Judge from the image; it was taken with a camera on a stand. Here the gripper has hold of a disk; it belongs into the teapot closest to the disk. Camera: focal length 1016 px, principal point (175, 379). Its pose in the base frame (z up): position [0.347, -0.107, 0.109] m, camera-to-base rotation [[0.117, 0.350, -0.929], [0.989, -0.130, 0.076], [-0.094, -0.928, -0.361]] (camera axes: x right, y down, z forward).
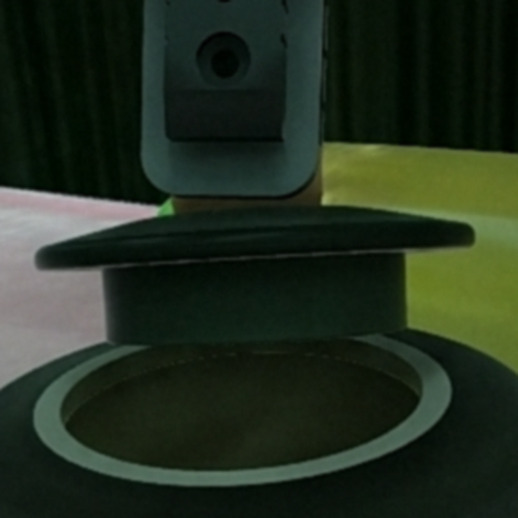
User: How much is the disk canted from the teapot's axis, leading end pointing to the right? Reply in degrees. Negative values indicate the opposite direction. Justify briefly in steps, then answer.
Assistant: Leading end at (254, 334)
10 mm back along its center line: (251, 262)
If it were straight, that would be at (250, 265)
The difference has a component of 1.9 px to the right
At about 7.24 px/mm, that's 1.9 / 7.24 = 0.3 mm
Its upper end leans asin(0.3 / 10) = 2° that way, so its leading end points to the left
Answer: -2
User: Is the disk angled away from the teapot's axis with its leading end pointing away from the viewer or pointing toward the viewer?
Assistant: toward
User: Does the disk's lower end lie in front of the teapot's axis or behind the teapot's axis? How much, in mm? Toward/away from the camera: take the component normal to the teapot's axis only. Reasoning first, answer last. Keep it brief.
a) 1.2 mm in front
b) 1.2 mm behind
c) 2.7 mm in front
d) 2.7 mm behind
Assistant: Leading end at (254, 334), teapot at (238, 388)
Gap along the axis ≈ 7.0 mm
Pushed straight in, it lands at (258, 380)
Its miss has a component of 7.0 px away from the viewer
Scale that way ≈ 2.61 px/mm
Offset = 7.0 / 2.61 = 2.7 mm
Answer: d
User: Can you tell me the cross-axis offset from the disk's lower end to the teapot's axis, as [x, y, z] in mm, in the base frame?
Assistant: [2.2, -3.3, 0.0]
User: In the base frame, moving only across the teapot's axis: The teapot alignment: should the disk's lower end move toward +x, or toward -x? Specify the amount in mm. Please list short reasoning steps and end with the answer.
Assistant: Move to the right ≈ -2.9 mm, along [0.16, 0.99, 0.00]
Move away from the viewer ≈ -2.7 mm, along [-0.99, 0.16, 0.00]
x: -2.9 × 0.16 + -2.7 × -0.99 = 2.2 mm
Answer: +x, 2.2 mm
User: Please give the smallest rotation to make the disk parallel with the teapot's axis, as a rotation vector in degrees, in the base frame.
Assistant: [4, 15, 0]
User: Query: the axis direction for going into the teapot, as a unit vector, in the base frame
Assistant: [0.00, 0.00, -1.00]
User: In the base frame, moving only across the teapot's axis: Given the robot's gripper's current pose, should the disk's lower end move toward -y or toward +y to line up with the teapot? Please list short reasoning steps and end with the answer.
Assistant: Move to the right ≈ -2.9 mm, along [0.16, 0.99, 0.00]
Move away from the viewer ≈ -2.7 mm, along [-0.99, 0.16, 0.00]
y: -2.9 × 0.99 + -2.7 × 0.16 = -3.3 mm
Answer: -y
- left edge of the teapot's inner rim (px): (60, 401)
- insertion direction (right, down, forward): [0.09, 0.93, 0.36]
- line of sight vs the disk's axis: 87 degrees
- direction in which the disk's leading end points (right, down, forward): [0.05, 0.99, 0.10]
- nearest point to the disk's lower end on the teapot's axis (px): (234, 342)
